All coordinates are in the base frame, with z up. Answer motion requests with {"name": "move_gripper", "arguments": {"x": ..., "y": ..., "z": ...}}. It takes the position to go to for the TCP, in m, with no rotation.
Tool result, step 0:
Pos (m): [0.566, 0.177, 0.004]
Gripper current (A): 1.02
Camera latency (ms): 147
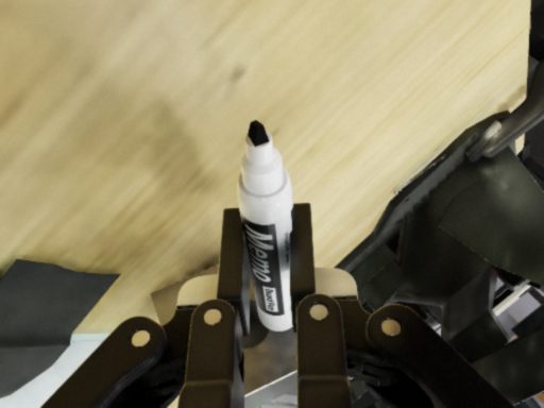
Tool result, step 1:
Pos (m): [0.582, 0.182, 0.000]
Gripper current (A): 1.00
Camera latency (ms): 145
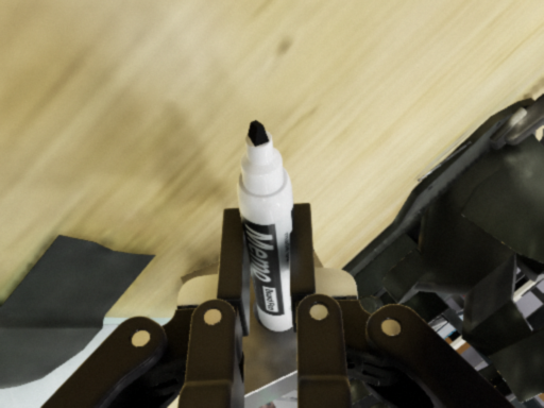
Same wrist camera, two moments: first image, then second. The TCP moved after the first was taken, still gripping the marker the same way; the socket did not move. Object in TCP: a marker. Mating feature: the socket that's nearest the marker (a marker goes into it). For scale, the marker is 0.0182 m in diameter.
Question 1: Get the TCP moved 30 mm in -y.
{"name": "move_gripper", "arguments": {"x": 0.582, "y": 0.152, "z": 0.000}}
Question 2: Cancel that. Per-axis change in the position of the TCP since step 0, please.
[0.016, 0.005, -0.004]
